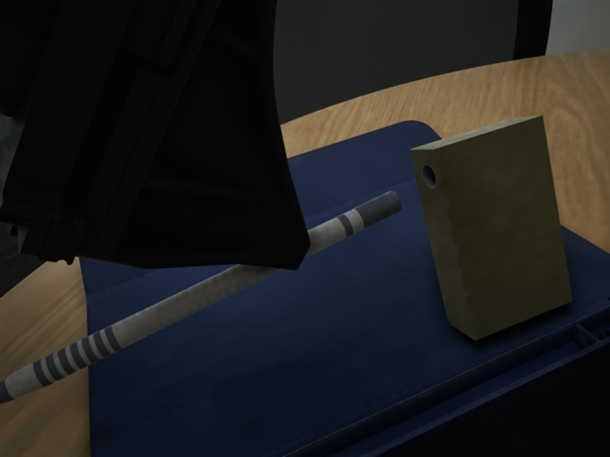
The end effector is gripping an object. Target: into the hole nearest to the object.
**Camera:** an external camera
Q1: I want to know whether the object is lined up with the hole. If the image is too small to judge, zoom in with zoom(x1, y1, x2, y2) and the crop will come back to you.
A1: zoom(320, 120, 450, 250)
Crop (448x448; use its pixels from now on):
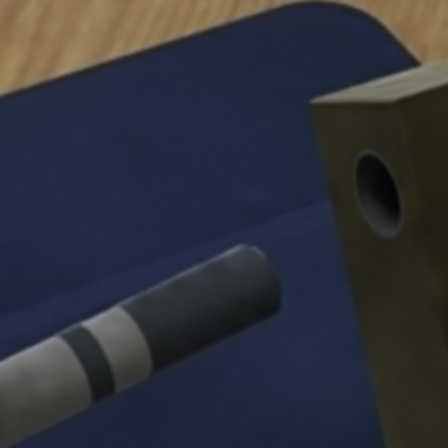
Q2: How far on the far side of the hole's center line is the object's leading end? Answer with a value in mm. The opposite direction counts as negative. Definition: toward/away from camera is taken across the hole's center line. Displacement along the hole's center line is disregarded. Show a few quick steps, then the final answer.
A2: Leading end at (262, 278), hole at (377, 194)
Gap along the axis ≈ 14.7 mm
Pushed straight in, it lands at (373, 241)
Its miss has a component of 18.1 px further from the camera
Scale that way ≈ 3.94 px/mm
Offset = 18.1 / 3.94 = 4.6 mm
Final answer: 4.6
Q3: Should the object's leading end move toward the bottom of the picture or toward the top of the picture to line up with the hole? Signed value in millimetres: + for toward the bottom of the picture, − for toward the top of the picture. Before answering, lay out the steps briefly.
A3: Leading end at (262, 278), hole at (377, 194)
Gap along the axis ≈ 14.7 mm
Pushed straight in, it lands at (373, 241)
Its miss has a component of 43.2 px toward the bottom of the picture
Scale that way ≈ 8.54 px/mm
Offset = 43.2 / 8.54 = 5.1 mm
Final answer: -5.1
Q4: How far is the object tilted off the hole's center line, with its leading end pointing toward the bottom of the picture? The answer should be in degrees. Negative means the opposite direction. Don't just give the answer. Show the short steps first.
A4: Leading end at (262, 278)
30 mm back along its center line: (41, 386)
If it were straight, that would be at (25, 356)
The difference has a component of 32.7 px toward the bottom of the picture
At about 8.87 px/mm, that's 32.7 / 8.87 = 3.7 mm
Its back end leans asin(3.7 / 30) = 7° that way, so its leading end points toward the top of the picture
Final answer: -7
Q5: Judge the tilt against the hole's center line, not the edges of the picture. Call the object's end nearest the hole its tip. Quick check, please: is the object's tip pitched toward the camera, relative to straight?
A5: No
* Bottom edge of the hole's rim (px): (390, 235)
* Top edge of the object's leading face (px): (246, 242)
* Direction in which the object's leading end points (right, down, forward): [0.88, -0.42, 0.24]
